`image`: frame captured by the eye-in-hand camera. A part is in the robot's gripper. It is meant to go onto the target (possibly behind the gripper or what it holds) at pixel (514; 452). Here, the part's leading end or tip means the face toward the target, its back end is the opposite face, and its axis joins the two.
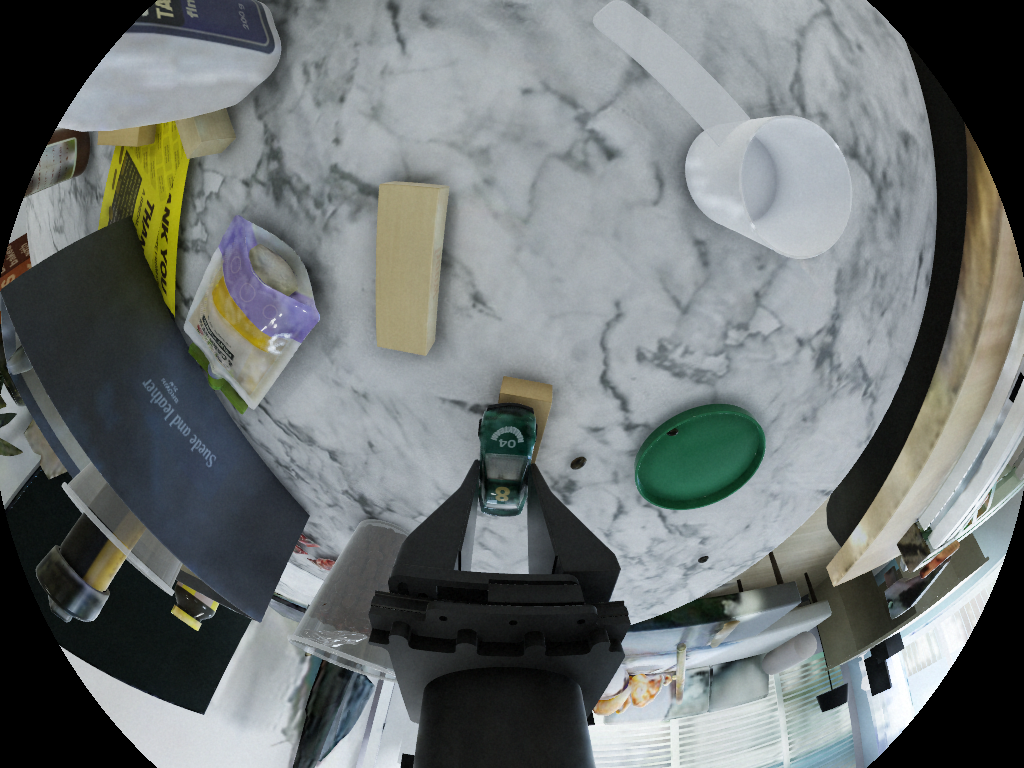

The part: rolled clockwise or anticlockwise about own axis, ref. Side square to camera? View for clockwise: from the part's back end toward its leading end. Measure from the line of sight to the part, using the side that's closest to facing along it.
clockwise
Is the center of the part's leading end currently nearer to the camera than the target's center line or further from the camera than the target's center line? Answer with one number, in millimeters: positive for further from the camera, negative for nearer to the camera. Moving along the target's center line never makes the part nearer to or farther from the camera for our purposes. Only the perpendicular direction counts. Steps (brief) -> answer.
Leading end at (505, 451), target at (514, 452)
Gap along the axis ≈ 3.6 mm
Pushed straight on, it lands at (506, 446)
Its miss has a component of 4.4 px nearer to the camera
Scale that way ≈ 1.33 px/mm
Offset = 4.4 / 1.33 = 3.3 mm
Answer: -3.3
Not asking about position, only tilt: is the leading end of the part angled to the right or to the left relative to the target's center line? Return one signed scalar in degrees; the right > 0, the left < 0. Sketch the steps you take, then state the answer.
Leading end at (505, 451)
10 mm back along its center line: (505, 465)
If it were straight, that would be at (502, 465)
The difference has a component of 2.2 px to the right
At about 2.02 px/mm, that's 2.2 / 2.02 = 1.1 mm
Its back end leans asin(1.1 / 10) = 6° that way, so its leading end points to the left
Answer: -6
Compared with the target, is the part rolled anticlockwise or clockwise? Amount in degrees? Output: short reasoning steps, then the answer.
Across its leading end, its midline runs from (478, 449) to (532, 452)
Matched to the target, that would run from (478, 448) to (531, 454)
So it's rolled about 4° anticlockwise
Answer: anticlockwise, 4 degrees
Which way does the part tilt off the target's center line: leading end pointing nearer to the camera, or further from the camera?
further
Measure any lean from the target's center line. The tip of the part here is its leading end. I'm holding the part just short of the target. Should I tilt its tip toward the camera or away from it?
Toward the camera.
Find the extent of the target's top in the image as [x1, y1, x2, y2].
[483, 391, 553, 497]
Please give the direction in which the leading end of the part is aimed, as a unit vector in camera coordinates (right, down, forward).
[-0.01, -0.54, 0.84]
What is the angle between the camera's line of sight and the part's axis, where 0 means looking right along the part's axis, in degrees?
43 degrees
